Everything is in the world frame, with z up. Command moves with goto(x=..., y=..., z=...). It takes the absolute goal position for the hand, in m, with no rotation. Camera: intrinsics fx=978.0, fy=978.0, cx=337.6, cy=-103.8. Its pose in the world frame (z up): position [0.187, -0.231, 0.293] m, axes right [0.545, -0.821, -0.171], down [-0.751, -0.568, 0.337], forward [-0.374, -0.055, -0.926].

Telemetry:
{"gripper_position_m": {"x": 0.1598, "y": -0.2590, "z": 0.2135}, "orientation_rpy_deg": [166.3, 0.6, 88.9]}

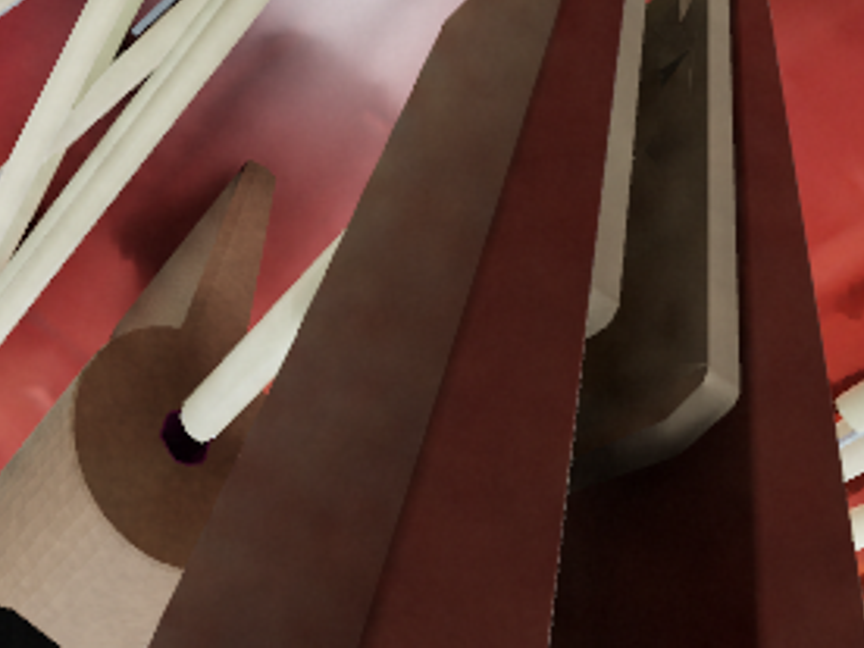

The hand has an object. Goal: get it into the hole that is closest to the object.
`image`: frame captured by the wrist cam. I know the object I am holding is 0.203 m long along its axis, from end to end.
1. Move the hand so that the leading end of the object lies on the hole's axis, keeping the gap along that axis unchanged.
goto(x=0.1598, y=-0.2601, z=0.2109)

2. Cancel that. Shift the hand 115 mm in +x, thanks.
goto(x=0.2748, y=-0.2590, z=0.2135)
